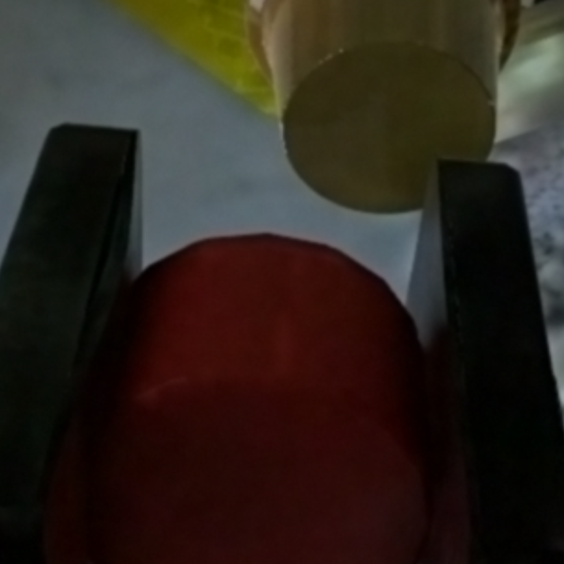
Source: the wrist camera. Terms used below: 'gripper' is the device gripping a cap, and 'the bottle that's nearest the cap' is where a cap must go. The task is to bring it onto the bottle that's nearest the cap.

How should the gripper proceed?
Tilt the cap's rear end 5° away from the camera, pivoting on its leading end. Shift the cap 9.6 mm right and 4.9 mm toward the camera. Then guide it straight on.
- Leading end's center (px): [262, 363]
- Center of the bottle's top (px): [388, 132]
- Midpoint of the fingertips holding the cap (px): [277, 231]
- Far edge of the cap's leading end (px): [265, 478]
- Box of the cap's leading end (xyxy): [102, 231, 421, 478]
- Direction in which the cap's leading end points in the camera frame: [0.01, -0.55, 0.83]
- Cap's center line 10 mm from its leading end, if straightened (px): [254, 472]
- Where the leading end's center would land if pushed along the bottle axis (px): [274, 176]
